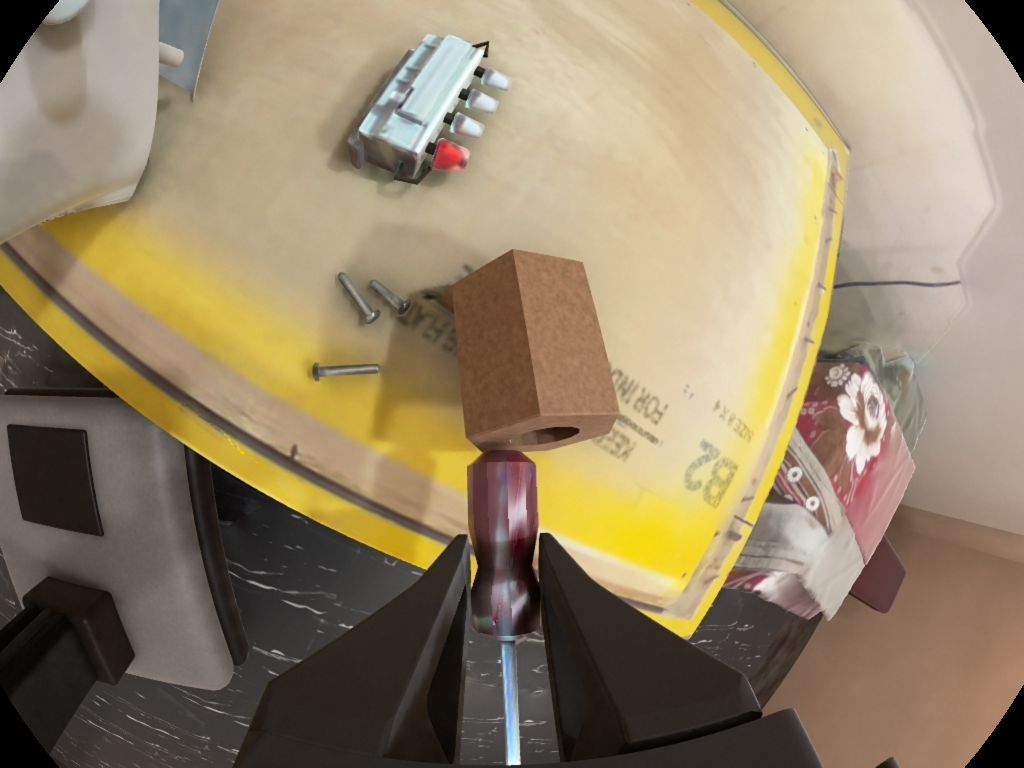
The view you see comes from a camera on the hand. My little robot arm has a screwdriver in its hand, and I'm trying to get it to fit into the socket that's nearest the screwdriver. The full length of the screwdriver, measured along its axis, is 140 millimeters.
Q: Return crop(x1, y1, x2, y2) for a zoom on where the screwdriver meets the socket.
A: crop(340, 340, 630, 630)
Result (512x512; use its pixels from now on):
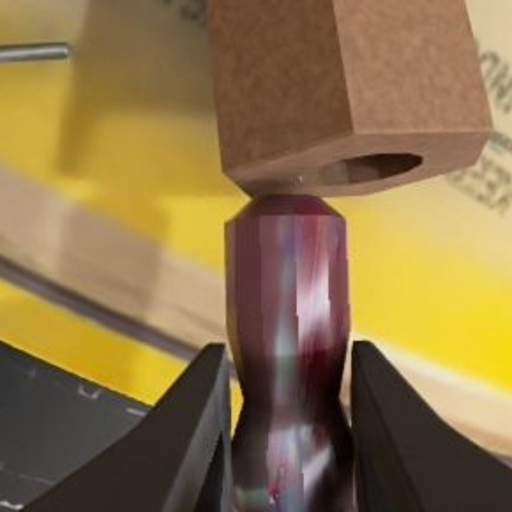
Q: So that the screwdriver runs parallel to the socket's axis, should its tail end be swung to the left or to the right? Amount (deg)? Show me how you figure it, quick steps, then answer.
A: Leading end at (285, 199)
50 mm back along its center line: (294, 489)
If it were straight, that would be at (325, 490)
The difference has a component of 30.9 px to the left
At about 6.07 px/mm, that's 30.9 / 6.07 = 5.1 mm
Its tail end leans asin(5.1 / 50) = 6° that way, so its leading end points to the right
Final answer: Right, 6°
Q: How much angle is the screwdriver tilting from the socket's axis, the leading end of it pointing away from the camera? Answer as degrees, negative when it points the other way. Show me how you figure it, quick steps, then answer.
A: Leading end at (285, 199)
50 mm back along its center line: (294, 489)
If it were straight, that would be at (325, 490)
The difference has a component of 2.4 px further from the camera
At about 1.3 px/mm, that's 2.4 / 1.3 = 1.8 mm
Its tail end leans asin(1.8 / 50) = 2° that way, so its leading end points nearer to the camera
Final answer: -2
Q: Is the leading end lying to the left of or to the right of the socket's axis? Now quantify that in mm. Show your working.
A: Leading end at (285, 199), socket at (361, 170)
Gap along the axis ≈ 2.8 mm
Pushed straight in, it lands at (283, 183)
Its miss has a component of 79.2 px to the left
Scale that way ≈ 5.88 px/mm
Offset = 79.2 / 5.88 = 13.5 mm
Final answer: Left, 13.5 mm
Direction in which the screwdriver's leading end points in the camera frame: [-0.03, -0.95, 0.31]
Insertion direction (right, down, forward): [-0.13, -0.93, 0.35]
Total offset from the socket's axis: 13.5 mm
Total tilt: 6°
